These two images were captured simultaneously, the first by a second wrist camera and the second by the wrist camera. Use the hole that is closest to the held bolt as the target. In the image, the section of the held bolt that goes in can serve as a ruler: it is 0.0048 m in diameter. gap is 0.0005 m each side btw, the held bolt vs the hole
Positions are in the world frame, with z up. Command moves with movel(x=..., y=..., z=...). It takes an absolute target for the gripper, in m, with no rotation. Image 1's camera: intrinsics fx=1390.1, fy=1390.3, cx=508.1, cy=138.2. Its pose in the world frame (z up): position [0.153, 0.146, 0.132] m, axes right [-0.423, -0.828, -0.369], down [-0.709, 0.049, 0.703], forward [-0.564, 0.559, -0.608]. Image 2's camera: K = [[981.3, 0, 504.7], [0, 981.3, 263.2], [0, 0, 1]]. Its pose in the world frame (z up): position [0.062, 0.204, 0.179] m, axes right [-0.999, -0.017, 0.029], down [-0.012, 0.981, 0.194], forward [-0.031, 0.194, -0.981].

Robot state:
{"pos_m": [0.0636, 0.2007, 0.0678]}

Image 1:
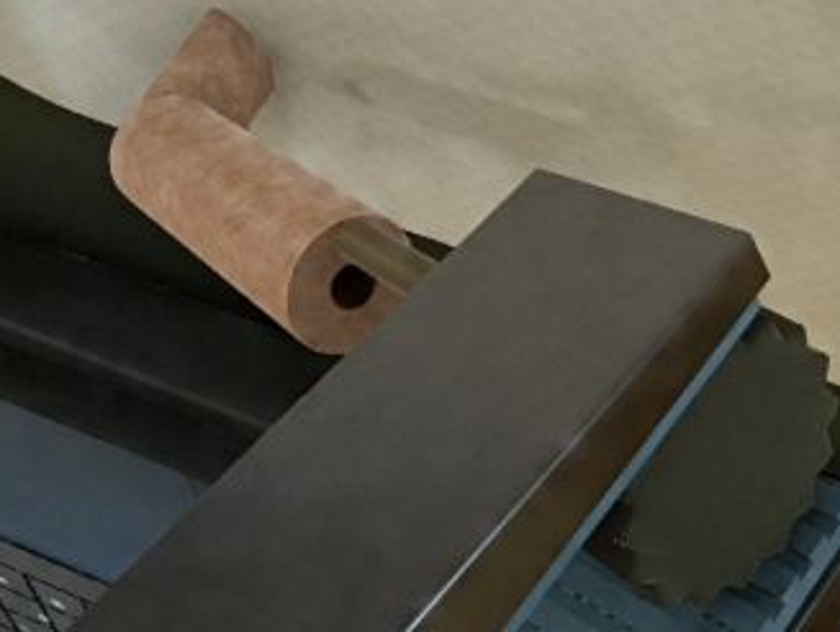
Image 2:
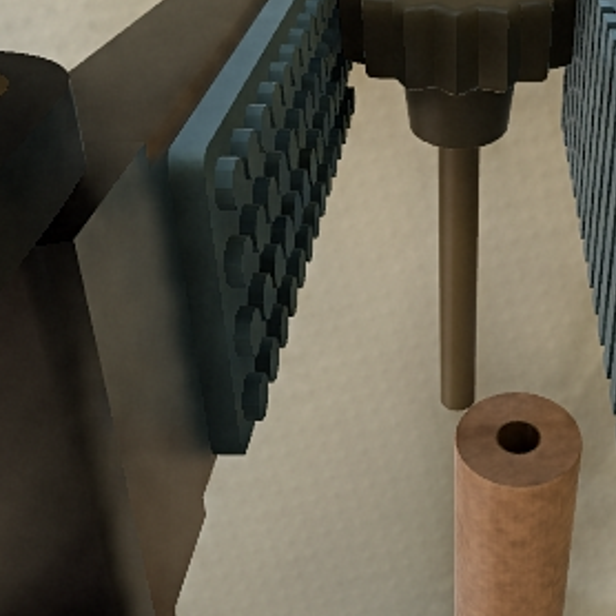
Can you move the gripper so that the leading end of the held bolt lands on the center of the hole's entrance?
movel(x=0.0552, y=0.2060, z=0.0677)

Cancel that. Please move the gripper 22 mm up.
movel(x=0.0636, y=0.2007, z=0.0898)
